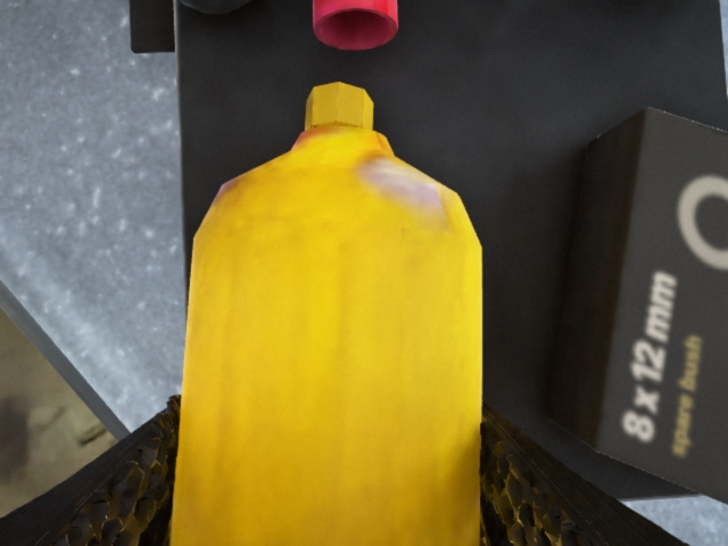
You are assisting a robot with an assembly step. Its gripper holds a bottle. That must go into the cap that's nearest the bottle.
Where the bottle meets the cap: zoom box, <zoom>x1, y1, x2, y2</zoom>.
<zoom>160, 0, 520, 360</zoom>
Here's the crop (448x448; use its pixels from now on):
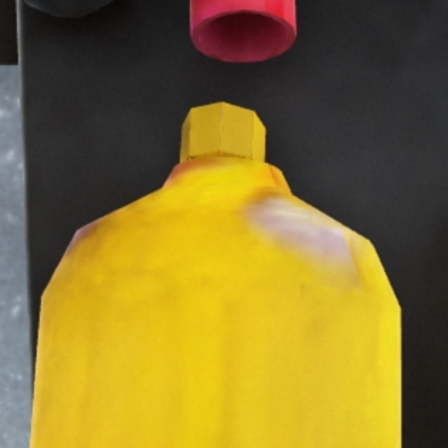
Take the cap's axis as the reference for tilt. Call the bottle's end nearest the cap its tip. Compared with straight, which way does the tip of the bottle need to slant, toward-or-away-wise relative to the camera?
Toward the camera
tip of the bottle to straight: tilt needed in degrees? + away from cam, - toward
-12°
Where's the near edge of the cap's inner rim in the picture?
(244, 12)
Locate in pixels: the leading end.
(223, 127)
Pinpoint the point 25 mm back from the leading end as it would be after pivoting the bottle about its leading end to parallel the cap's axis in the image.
(225, 262)
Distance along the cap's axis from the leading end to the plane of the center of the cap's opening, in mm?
17.7 mm
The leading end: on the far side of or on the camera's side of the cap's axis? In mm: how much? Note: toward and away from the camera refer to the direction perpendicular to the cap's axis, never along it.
Camera's side, 2.9 mm
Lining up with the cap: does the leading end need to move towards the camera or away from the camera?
Away
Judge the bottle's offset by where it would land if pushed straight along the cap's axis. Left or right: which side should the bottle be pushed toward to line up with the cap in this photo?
right
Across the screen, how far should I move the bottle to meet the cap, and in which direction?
3.7 mm to the right
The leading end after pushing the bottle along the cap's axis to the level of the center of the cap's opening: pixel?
(223, 29)
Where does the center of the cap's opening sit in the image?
(243, 37)
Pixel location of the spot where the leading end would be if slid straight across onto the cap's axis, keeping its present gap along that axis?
(243, 132)
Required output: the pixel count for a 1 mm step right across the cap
5.3
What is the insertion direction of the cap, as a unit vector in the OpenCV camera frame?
[-0.01, -1.00, -0.05]
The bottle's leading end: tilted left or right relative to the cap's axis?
Right
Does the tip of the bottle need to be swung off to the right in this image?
No.
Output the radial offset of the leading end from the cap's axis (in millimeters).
4.7 mm
